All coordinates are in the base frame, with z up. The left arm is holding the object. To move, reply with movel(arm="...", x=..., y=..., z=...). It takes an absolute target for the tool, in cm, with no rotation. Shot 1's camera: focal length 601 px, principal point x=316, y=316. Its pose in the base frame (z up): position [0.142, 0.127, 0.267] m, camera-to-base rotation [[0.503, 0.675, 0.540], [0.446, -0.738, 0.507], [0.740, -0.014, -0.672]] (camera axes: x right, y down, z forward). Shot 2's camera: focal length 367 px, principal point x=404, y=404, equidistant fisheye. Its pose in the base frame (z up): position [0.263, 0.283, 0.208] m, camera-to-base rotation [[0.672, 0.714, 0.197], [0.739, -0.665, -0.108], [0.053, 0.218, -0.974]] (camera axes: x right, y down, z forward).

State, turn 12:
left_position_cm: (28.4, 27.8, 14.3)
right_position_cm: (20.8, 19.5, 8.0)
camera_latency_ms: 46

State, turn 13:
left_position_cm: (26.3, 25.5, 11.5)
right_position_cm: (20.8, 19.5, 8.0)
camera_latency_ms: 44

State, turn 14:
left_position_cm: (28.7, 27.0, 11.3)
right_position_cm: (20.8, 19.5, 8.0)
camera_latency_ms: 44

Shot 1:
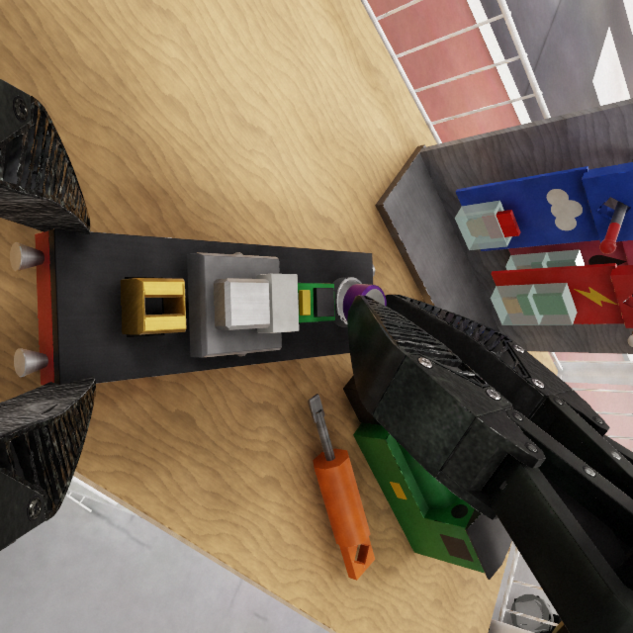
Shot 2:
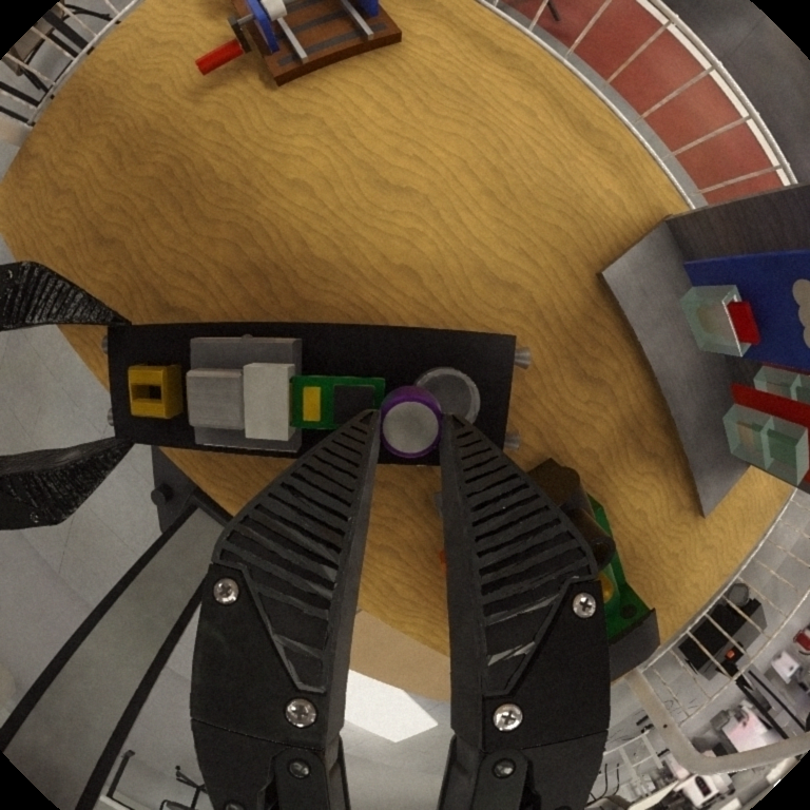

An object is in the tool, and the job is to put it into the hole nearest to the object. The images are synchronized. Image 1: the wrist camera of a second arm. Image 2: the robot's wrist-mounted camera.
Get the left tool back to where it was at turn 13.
movel(arm="left", x=26.3, y=25.5, z=11.5)
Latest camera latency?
44 ms
